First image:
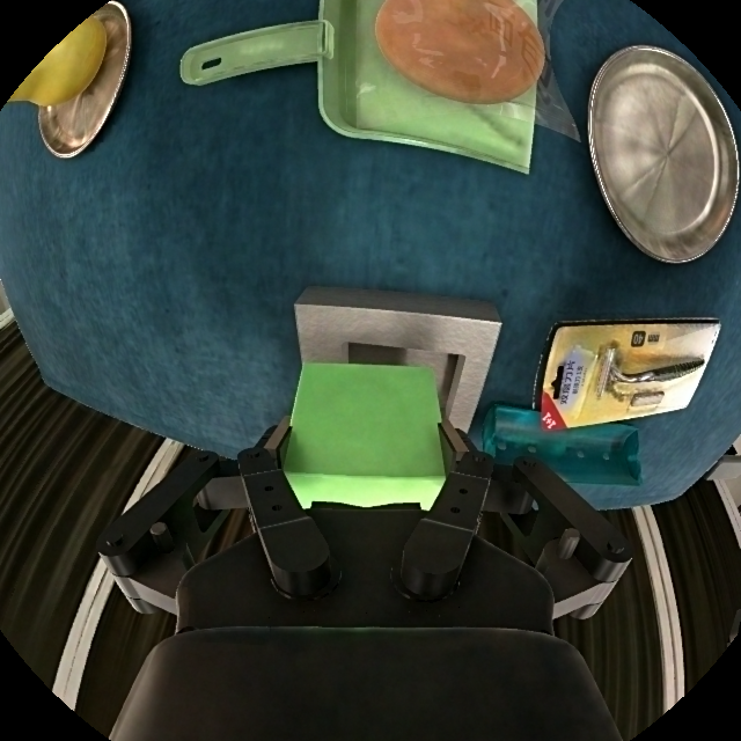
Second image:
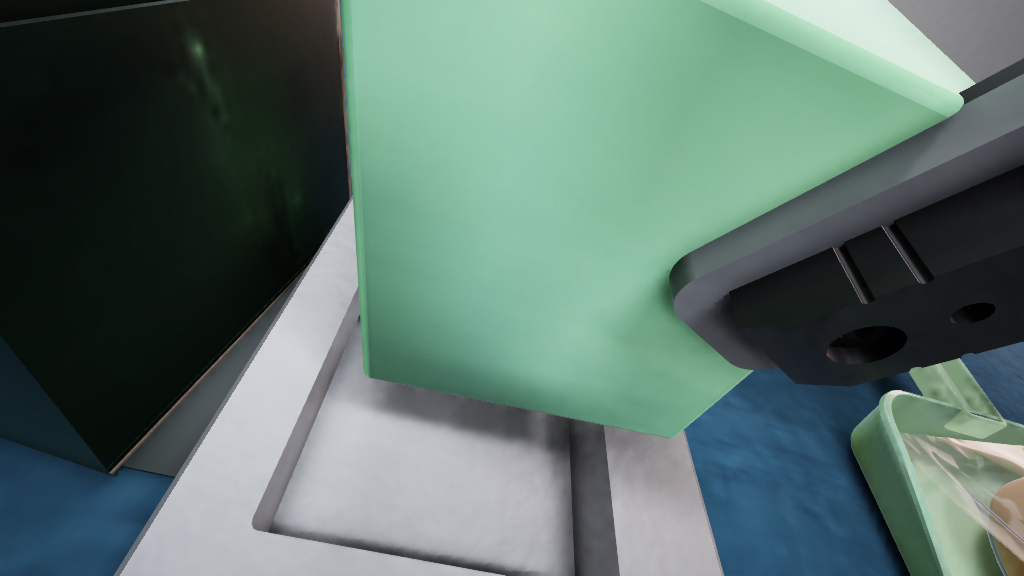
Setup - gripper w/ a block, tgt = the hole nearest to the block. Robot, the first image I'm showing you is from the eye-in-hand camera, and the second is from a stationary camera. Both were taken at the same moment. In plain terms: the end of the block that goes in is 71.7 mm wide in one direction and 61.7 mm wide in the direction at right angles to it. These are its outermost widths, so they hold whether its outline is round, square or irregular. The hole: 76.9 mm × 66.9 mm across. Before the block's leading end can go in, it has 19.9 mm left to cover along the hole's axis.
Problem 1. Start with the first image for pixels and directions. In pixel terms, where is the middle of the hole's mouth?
(399, 389)
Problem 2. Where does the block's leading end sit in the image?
(366, 399)
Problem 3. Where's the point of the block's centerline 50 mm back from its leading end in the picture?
(361, 474)
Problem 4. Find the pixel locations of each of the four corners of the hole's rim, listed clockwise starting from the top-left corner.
(340, 341), (466, 353), (447, 427), (344, 416)
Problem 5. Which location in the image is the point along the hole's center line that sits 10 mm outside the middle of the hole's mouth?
(398, 399)
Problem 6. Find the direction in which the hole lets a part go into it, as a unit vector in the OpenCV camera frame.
[0.14, -0.62, 0.77]
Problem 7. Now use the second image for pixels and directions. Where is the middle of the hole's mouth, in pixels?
(472, 382)
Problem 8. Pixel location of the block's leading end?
(531, 278)
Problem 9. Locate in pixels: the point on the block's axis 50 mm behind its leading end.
(610, 67)
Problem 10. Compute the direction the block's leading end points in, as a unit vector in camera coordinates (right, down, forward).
[-0.22, 0.66, 0.71]
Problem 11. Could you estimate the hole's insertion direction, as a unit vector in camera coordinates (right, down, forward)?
[-0.32, 0.71, 0.63]
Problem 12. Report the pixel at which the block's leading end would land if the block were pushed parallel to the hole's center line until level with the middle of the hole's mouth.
(505, 331)
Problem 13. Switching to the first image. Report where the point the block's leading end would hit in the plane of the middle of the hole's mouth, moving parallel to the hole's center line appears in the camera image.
(371, 378)
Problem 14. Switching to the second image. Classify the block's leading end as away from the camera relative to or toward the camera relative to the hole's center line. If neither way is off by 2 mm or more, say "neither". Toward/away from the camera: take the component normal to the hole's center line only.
Away
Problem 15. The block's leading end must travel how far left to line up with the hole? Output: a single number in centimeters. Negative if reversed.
+0.19
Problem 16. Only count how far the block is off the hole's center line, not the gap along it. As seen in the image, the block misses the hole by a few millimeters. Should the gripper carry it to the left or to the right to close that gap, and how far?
To the left, 1.9 mm
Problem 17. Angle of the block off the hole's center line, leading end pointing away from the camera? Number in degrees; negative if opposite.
+7
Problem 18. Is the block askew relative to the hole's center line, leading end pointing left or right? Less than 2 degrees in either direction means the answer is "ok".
Right
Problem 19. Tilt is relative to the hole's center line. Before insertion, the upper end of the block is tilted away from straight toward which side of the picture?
Left
